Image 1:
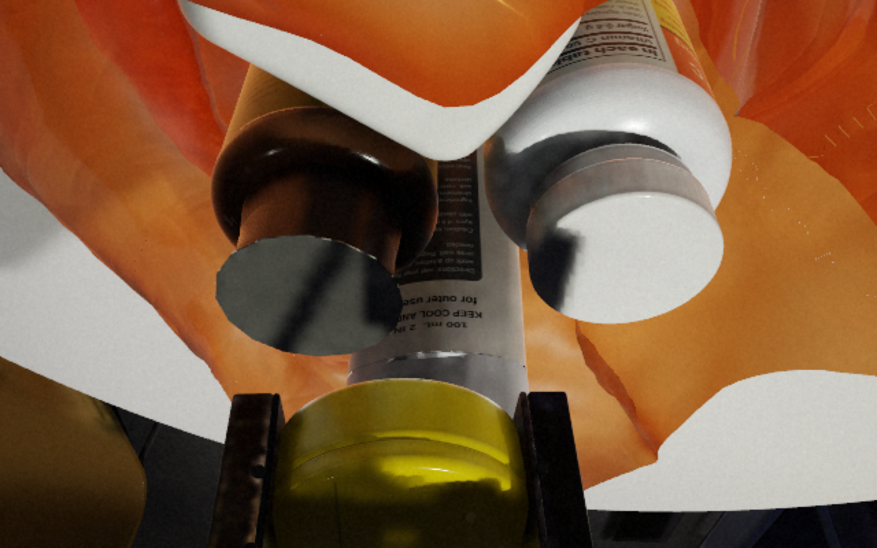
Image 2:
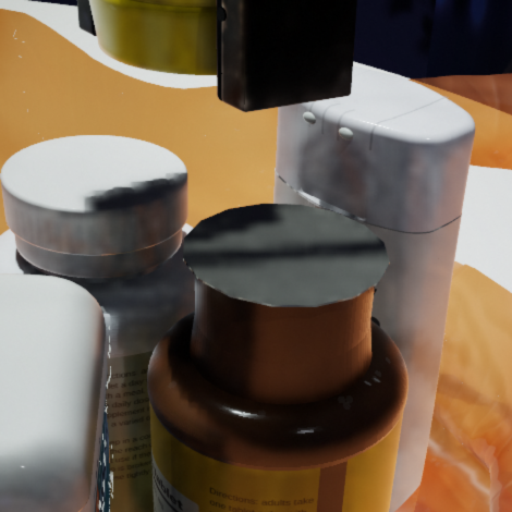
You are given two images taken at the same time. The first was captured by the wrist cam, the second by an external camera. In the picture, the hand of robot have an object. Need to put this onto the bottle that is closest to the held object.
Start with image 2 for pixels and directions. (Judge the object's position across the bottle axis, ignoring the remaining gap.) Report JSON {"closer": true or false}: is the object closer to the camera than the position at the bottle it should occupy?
{"closer": false}
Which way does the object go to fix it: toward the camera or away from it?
Toward the camera, 14 mm.
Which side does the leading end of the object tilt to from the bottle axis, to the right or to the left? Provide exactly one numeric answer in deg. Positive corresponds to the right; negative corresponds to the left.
5
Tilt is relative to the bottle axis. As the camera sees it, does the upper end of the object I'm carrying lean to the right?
No
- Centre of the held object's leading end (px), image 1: [400, 453]
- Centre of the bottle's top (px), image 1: [309, 301]
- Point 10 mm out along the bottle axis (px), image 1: [303, 342]
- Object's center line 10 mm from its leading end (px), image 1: [400, 508]
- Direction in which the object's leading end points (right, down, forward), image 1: [-0.05, -0.69, 0.72]
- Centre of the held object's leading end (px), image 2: [219, 35]
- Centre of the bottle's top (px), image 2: [287, 249]
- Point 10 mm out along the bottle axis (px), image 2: [289, 199]
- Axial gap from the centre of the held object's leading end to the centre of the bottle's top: 33 mm
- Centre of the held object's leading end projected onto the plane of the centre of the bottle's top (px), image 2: [217, 209]
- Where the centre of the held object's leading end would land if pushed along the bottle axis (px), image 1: [407, 299]
